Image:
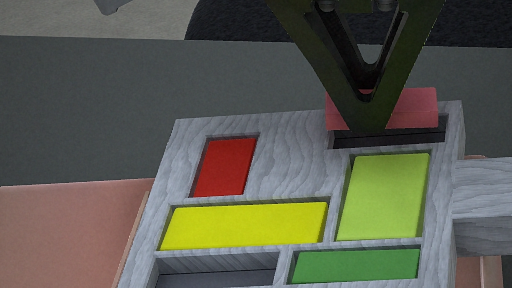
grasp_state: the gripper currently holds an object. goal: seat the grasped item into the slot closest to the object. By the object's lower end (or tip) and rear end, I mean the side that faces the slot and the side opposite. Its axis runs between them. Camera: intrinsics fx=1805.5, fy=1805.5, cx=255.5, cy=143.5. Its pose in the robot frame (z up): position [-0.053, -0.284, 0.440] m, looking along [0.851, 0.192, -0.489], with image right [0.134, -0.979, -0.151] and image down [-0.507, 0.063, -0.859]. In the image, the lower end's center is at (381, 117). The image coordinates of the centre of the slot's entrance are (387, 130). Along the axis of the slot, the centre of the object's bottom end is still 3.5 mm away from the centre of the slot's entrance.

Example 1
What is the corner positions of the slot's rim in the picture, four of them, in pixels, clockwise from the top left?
(331, 120), (447, 112), (445, 141), (325, 149)

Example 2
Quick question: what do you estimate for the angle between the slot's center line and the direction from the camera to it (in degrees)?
61°

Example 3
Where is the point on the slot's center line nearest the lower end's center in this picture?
(386, 123)

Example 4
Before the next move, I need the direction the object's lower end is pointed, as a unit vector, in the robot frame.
[0.01, 0.10, -0.99]

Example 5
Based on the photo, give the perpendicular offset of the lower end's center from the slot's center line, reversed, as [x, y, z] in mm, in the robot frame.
[-5.0, -2.2, 0.0]

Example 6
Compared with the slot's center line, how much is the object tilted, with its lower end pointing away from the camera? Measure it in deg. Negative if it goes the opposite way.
1

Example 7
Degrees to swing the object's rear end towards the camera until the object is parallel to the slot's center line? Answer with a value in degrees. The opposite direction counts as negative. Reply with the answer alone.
-1

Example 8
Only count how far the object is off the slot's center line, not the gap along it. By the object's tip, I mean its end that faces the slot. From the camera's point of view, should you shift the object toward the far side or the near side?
The near side

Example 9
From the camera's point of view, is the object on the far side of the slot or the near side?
The far side

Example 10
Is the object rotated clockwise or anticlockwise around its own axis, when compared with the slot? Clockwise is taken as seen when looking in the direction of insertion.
Anticlockwise

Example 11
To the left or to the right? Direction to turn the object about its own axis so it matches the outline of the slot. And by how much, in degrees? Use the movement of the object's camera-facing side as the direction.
Left, 6°

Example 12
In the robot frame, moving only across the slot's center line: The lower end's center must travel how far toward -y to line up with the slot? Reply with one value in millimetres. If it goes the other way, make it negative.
2.2

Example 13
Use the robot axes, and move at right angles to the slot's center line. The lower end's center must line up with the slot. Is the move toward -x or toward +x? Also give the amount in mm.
-x, 5.0 mm
